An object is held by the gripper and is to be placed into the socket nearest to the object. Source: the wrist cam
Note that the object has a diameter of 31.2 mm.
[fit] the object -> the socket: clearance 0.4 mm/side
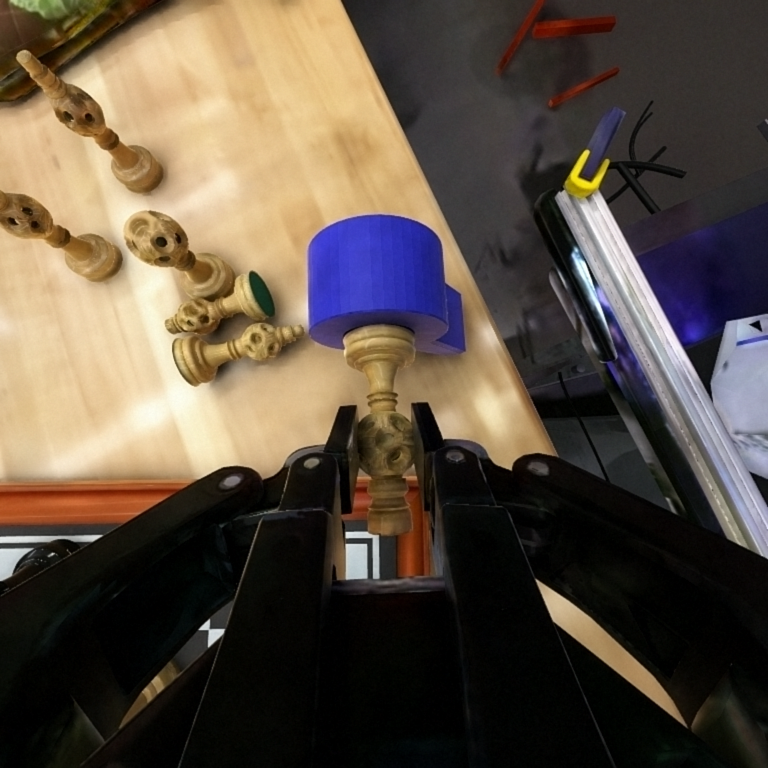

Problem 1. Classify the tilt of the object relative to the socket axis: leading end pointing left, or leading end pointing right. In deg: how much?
0°
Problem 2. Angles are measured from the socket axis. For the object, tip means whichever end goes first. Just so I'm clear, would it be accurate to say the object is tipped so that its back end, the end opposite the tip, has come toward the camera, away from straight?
Yes
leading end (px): (379, 341)
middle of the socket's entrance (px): (379, 335)
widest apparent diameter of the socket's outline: 72 px
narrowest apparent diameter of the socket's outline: 20 px
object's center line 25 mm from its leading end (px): (382, 397)
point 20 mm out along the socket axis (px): (381, 379)
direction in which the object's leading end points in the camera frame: [-0.05, -0.96, 0.28]
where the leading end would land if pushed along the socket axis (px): (378, 332)
